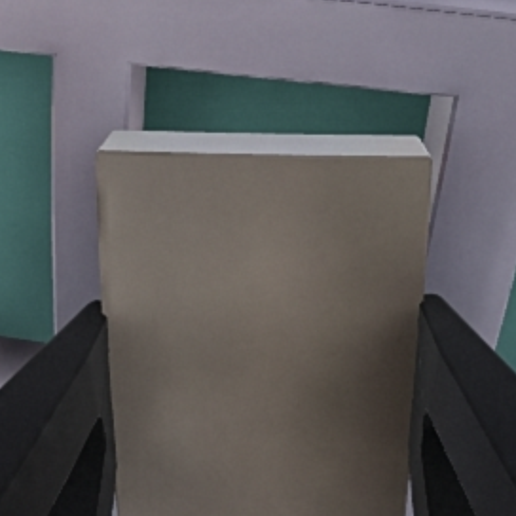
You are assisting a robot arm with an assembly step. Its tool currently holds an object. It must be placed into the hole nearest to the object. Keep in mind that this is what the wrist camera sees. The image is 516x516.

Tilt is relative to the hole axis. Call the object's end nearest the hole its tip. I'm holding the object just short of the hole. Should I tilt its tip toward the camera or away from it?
Toward the camera.
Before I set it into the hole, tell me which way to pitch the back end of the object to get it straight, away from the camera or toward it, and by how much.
Away from the camera by 10°
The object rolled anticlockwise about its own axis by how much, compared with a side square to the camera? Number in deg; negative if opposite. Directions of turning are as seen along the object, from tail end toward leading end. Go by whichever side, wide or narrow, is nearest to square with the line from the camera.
1
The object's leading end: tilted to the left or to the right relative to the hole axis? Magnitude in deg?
0°
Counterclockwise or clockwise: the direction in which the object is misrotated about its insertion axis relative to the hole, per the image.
counterclockwise
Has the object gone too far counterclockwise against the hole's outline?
Yes
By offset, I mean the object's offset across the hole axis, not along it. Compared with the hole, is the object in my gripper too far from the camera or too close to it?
It's too far from the camera.
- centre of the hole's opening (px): [271, 273]
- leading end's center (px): [262, 330]
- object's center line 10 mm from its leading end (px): [261, 366]
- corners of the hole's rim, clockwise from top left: [129, 62], [456, 96], [386, 435], [119, 411]
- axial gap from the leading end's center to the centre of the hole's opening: 9.6 mm
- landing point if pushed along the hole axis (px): [264, 289]
